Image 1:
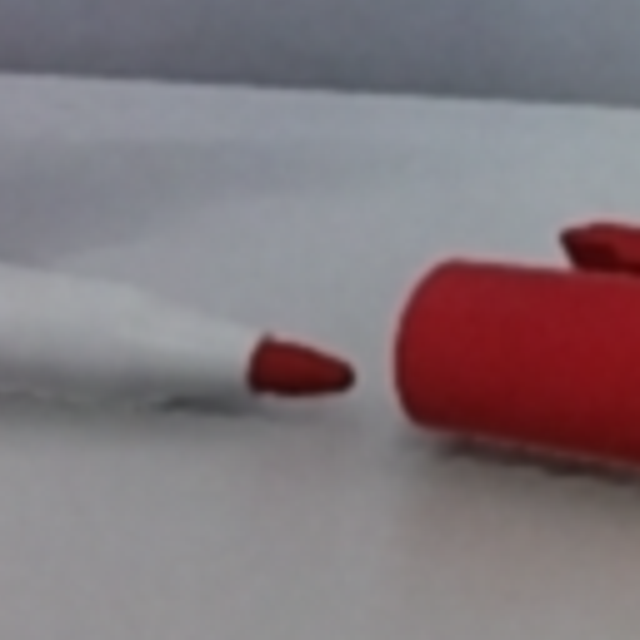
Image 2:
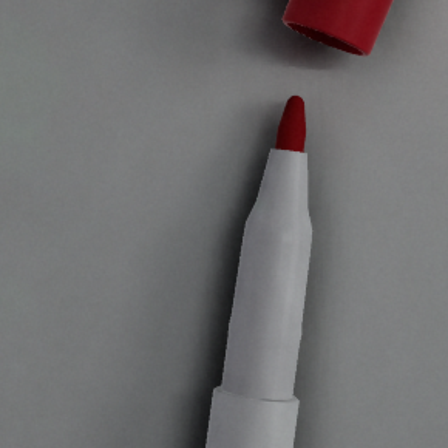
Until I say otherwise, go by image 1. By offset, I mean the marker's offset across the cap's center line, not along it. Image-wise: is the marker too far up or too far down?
Too far down

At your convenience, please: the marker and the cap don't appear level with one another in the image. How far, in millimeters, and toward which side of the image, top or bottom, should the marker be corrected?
Toward the top, 3 mm

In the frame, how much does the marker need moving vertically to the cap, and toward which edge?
3 mm, toward the top edge

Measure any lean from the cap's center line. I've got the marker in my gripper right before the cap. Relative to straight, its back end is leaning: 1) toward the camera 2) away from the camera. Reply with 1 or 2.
1
